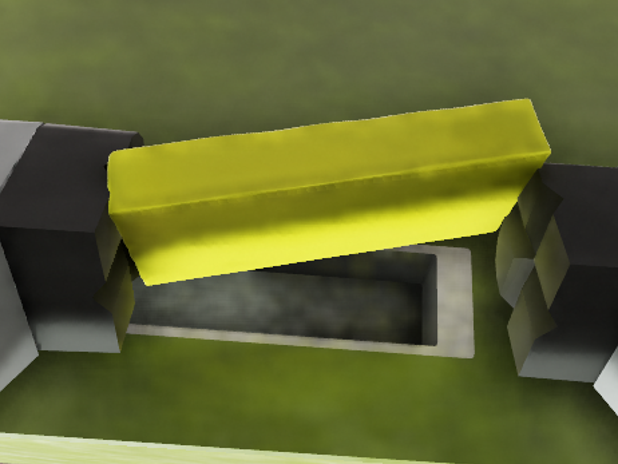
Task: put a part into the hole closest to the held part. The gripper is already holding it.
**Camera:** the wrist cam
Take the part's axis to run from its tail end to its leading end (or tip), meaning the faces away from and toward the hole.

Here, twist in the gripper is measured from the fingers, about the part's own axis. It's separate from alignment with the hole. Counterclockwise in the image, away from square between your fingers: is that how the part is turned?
Yes
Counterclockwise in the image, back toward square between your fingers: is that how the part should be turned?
No
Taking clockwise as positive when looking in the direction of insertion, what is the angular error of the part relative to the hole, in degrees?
-14.5°
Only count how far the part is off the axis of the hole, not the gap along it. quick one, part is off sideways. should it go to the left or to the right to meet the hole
to the left
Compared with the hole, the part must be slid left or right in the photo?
Left
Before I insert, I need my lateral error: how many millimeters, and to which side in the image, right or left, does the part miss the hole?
8.9 mm, right
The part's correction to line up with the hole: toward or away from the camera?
Toward
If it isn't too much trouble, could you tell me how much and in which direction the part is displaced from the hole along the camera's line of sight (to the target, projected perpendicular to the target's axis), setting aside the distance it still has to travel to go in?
2.9 mm away from the camera
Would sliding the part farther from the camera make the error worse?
Yes
